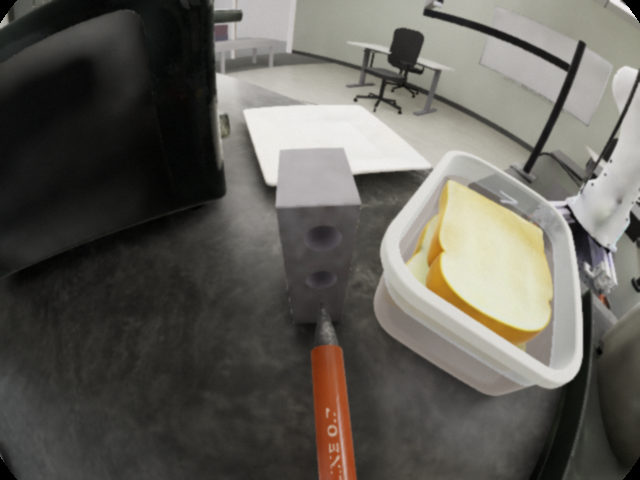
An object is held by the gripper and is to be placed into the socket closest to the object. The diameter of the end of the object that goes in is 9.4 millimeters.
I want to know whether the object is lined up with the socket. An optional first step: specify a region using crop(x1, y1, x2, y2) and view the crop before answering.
crop(240, 240, 390, 390)
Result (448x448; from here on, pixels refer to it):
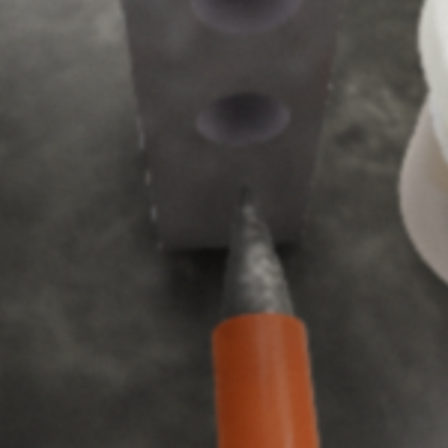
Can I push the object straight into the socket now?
No. Tilt the object's rear end 4° away from the viewer, pivoting on its leading end. Then guide it straight in.
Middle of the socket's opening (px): (243, 120)
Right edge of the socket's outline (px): (290, 115)
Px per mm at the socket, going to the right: 6.6
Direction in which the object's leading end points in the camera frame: [-0.07, -0.70, 0.71]
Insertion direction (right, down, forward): [-0.08, -0.74, 0.67]
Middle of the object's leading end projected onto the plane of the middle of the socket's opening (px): (239, 121)
